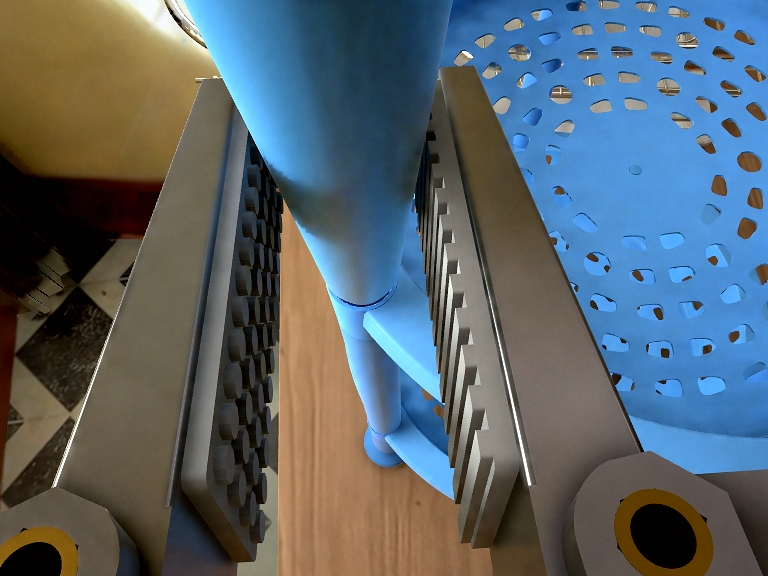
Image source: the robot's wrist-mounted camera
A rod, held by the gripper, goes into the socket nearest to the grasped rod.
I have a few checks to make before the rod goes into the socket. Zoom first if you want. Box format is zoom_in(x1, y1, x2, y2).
zoom_in(290, 130, 510, 350)
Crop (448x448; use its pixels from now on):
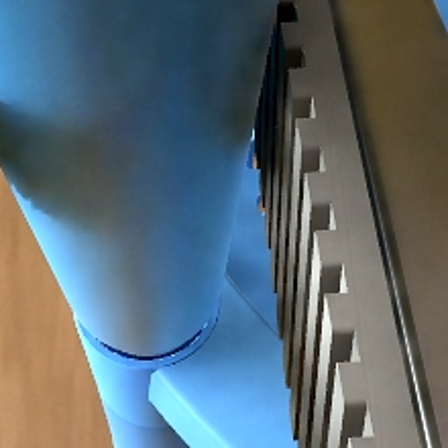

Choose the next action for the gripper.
Swing the rod's rear end 14° to the far side, pivoting on its bottom. Move the rod 2.3 mm to the far side. Then guide it straight in.

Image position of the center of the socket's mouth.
[147, 300]

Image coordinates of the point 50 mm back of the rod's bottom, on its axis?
[136, 220]

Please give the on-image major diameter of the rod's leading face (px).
116 px

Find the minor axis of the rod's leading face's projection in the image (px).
113 px

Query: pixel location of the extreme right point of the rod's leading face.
[204, 290]

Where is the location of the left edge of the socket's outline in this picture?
[84, 310]

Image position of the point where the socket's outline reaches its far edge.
[138, 243]

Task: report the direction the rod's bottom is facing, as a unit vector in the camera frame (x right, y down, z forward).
[-0.01, 0.16, 0.99]

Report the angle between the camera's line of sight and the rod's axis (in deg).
10°

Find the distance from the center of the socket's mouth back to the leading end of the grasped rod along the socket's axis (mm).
5.4 mm

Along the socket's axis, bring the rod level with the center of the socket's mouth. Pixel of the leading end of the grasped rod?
[149, 313]

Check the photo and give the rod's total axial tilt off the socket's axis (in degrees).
14°
